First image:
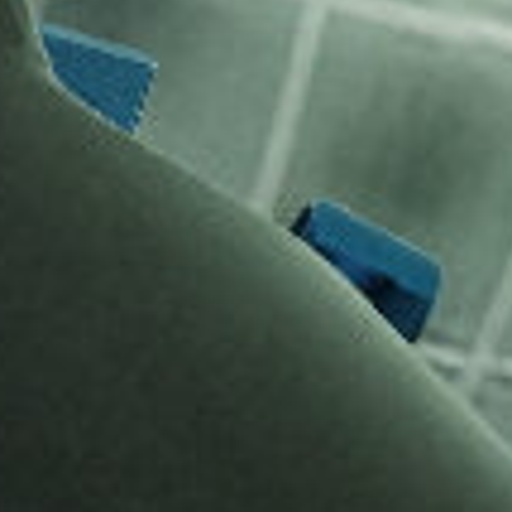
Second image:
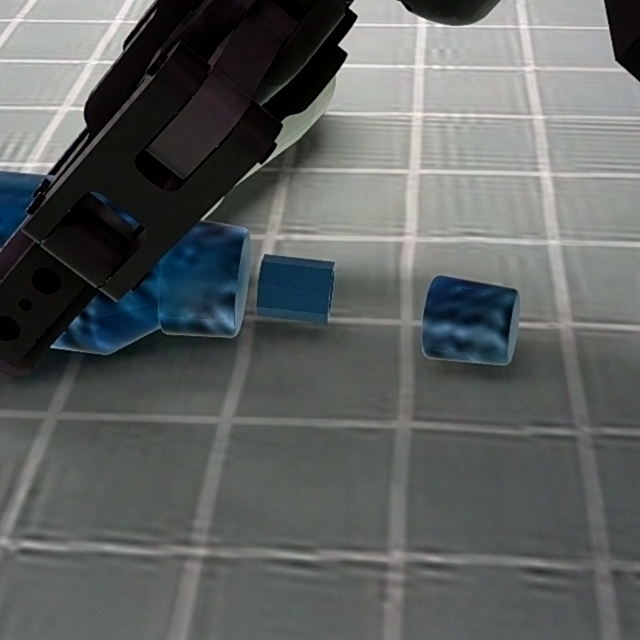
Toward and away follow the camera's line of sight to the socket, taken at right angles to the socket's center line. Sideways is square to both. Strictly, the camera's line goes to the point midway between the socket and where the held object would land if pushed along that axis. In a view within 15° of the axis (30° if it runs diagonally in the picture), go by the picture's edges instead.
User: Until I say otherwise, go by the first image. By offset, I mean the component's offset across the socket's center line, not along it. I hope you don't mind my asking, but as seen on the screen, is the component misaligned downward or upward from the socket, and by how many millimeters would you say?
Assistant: Upward, 8.6 mm

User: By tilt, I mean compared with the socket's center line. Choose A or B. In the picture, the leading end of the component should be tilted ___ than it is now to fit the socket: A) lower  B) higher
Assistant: A
